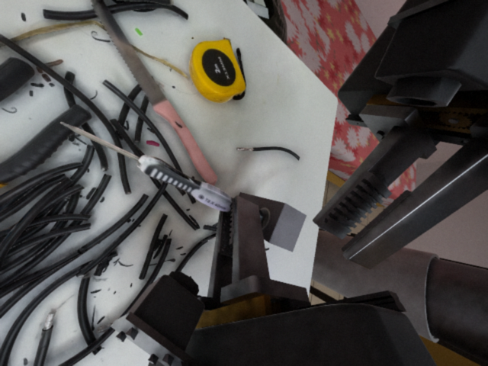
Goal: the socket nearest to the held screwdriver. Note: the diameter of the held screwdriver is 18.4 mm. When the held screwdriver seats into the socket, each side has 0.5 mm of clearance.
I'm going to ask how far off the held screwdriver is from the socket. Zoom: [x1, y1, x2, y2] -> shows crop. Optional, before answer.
[180, 150, 290, 260]
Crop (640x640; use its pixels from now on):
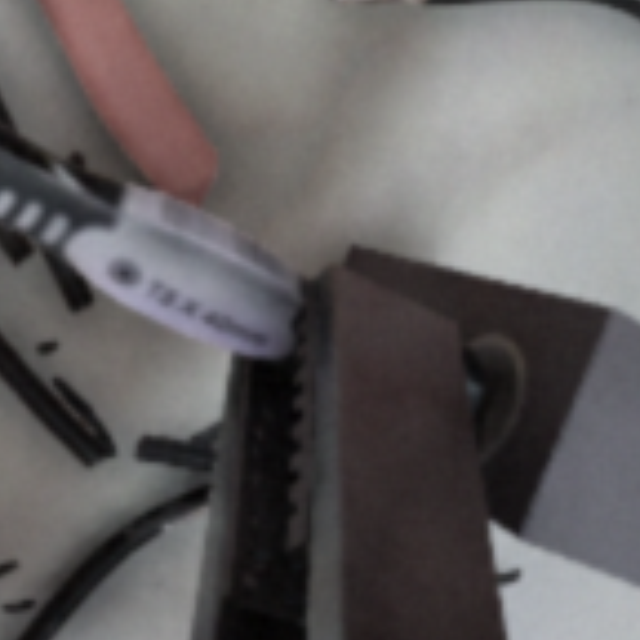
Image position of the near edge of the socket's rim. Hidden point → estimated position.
(510, 416)
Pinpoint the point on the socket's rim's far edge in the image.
(442, 385)
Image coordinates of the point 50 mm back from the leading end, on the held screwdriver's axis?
(174, 265)
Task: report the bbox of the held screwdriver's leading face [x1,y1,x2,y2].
[413, 348, 490, 458]
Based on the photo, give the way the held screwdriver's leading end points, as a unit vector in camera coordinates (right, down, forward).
[0.78, 0.46, 0.42]
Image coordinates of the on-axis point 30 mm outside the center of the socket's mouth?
(325, 329)
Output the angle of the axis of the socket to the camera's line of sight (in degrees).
53°
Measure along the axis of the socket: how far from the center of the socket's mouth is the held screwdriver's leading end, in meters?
0.0053 m
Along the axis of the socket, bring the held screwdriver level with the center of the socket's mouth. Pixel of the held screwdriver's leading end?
(475, 413)
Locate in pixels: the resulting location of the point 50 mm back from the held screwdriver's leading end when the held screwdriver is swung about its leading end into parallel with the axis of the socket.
(173, 272)
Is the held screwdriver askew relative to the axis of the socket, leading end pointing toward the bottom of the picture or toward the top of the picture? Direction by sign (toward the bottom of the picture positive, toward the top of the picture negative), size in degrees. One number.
1
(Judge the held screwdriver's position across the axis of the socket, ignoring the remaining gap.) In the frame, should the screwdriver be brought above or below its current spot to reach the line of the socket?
Above
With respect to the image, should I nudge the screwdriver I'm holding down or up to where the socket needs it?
up
